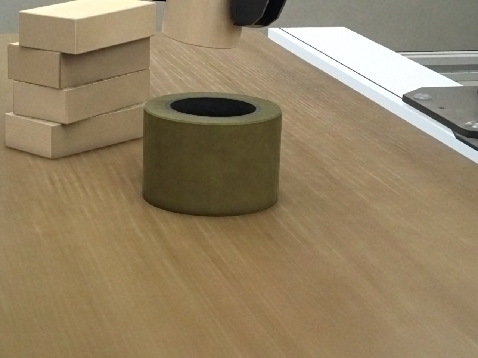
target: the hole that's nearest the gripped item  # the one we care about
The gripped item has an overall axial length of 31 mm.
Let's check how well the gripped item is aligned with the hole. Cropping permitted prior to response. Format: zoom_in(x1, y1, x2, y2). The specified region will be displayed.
zoom_in(90, 0, 320, 230)
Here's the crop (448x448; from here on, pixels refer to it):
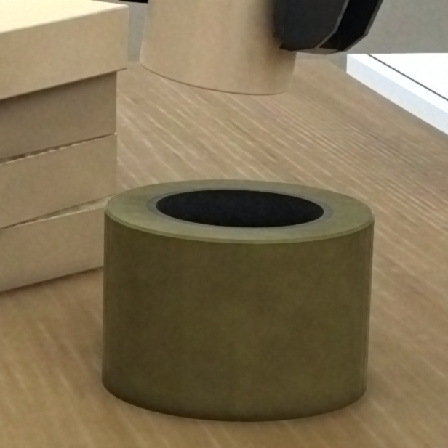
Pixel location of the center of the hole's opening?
[239, 208]
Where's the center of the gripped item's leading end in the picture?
[214, 74]
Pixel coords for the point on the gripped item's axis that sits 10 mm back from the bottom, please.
[223, 22]
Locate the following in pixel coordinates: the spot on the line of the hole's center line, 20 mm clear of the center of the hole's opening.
[242, 106]
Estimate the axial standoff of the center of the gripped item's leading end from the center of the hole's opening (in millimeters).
27
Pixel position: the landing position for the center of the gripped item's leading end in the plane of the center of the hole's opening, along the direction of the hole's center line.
[210, 217]
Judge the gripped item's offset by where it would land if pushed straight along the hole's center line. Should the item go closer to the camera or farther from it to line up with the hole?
Farther
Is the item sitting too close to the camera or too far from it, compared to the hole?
Too close
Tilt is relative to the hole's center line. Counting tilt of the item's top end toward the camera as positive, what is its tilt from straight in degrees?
2.4°
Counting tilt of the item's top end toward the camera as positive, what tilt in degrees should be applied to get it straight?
-2.4°
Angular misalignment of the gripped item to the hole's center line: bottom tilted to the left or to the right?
Left
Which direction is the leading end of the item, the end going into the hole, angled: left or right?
left
